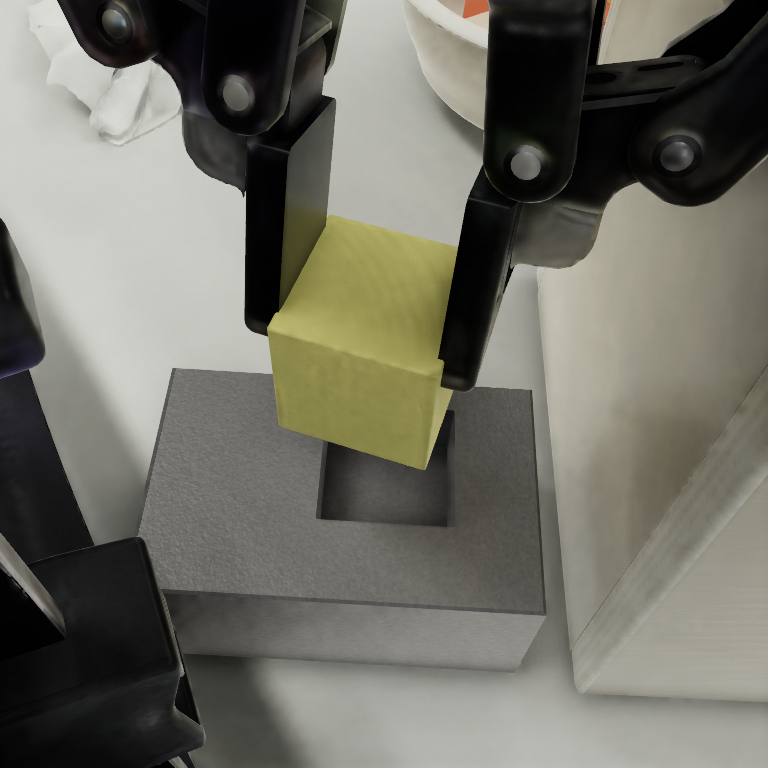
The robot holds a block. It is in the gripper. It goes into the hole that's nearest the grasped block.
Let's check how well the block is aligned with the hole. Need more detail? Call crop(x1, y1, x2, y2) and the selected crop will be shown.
crop(90, 170, 530, 610)
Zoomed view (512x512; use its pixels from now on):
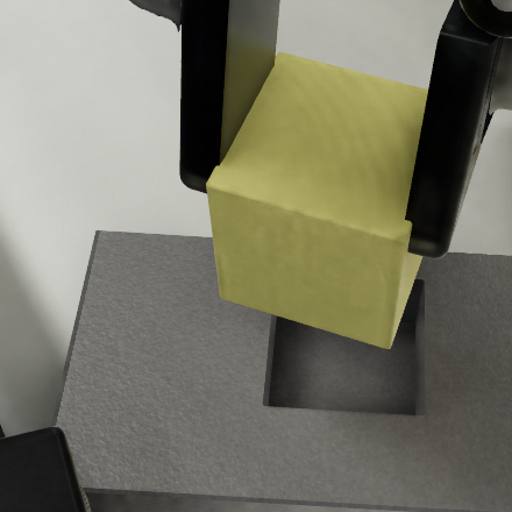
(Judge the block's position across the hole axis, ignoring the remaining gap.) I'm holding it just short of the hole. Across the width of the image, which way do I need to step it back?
To the right.
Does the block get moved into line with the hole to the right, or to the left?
right
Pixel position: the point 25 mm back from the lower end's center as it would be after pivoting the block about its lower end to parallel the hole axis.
[337, 163]
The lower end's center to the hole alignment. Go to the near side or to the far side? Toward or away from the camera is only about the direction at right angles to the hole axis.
far side
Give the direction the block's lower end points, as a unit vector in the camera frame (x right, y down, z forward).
[-0.04, 0.59, 0.81]
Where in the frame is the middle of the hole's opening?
[347, 340]
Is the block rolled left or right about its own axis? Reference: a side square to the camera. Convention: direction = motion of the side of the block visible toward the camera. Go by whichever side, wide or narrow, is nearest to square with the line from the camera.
left
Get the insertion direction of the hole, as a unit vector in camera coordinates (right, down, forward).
[-0.04, 0.57, 0.82]
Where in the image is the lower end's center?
[332, 256]
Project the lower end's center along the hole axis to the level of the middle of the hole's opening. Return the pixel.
[326, 350]
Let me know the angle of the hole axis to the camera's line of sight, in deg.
30°
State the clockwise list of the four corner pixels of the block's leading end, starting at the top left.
[281, 171], [437, 215], [389, 351], [218, 299]
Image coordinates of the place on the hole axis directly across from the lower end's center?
[355, 245]
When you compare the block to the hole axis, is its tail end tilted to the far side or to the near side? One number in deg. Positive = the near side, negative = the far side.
-1
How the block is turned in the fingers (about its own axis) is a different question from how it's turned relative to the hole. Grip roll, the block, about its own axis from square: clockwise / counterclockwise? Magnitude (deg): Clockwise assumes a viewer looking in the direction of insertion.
0°
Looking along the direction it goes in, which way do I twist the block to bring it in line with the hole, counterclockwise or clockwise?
Twist it 16° counterclockwise.
